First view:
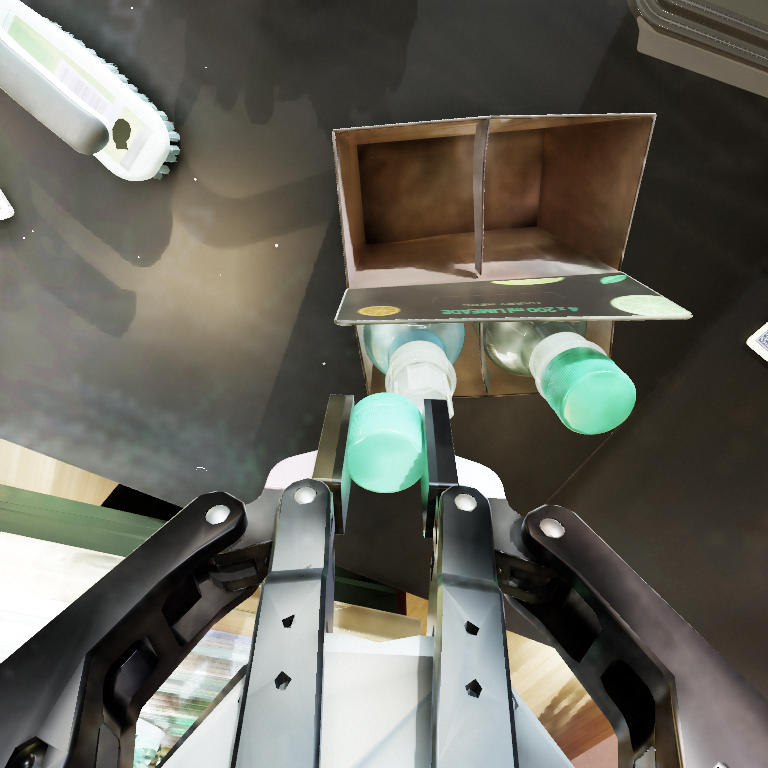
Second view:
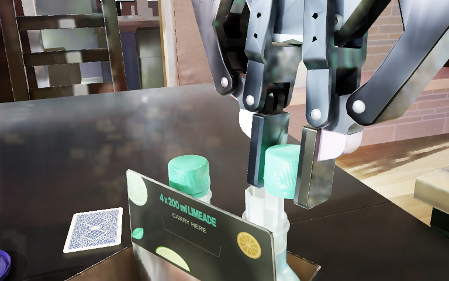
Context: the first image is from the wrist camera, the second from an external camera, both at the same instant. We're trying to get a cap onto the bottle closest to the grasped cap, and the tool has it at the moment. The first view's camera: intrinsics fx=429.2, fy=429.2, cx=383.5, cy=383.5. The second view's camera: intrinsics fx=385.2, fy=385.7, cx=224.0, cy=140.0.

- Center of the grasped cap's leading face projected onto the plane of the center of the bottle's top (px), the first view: x=385, y=416
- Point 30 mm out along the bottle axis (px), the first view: x=432, y=465
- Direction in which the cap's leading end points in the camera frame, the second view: [-0.01, 0.96, 0.29]
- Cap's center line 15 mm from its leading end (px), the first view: x=385, y=453
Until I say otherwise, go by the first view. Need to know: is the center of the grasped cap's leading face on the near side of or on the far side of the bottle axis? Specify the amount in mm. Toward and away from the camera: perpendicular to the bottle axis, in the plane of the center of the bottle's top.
Far side, 1.9 mm
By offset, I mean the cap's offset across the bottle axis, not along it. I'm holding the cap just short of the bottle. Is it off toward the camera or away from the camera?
It's off away from the camera.
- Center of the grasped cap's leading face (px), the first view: x=385, y=423
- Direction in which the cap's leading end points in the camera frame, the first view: [0.01, -0.52, 0.86]
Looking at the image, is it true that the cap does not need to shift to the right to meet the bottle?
No
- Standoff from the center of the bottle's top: 4.6 mm
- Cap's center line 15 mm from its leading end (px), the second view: x=290, y=160
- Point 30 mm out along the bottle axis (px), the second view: x=264, y=136
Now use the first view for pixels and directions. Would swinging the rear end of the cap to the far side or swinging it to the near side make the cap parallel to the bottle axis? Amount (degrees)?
Near side, 4 degrees
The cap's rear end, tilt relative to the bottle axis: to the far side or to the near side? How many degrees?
Far side, 4 degrees
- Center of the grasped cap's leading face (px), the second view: x=288, y=188
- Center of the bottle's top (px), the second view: x=264, y=191
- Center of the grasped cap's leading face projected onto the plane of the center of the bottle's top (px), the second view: x=288, y=196
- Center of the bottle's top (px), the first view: x=424, y=409
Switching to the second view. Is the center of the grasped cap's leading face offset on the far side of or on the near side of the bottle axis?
Near side
